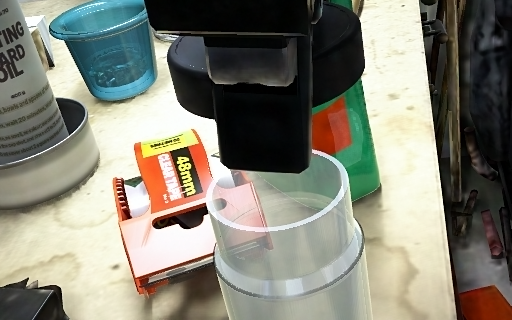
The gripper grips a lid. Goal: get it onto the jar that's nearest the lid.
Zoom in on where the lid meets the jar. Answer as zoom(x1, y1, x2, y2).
zoom(140, 0, 420, 280)
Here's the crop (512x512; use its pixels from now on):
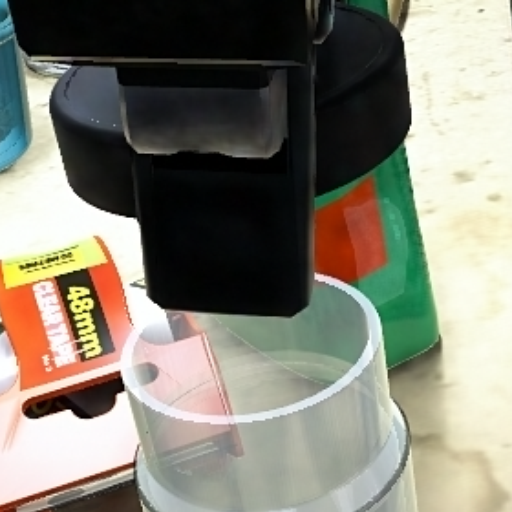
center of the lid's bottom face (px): (236, 138)
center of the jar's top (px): (249, 339)
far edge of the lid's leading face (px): (224, 78)
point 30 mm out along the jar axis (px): (215, 167)
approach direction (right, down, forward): [0.17, 0.84, 0.52]
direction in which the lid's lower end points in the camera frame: [0.18, 0.84, 0.51]
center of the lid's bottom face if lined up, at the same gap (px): (214, 162)
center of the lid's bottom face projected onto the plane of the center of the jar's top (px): (268, 313)
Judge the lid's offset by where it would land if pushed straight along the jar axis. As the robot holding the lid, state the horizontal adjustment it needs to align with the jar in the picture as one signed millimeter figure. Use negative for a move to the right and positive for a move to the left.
+3.7 mm
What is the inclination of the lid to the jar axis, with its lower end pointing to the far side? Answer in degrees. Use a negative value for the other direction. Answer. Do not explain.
-1.1
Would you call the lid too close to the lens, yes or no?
No
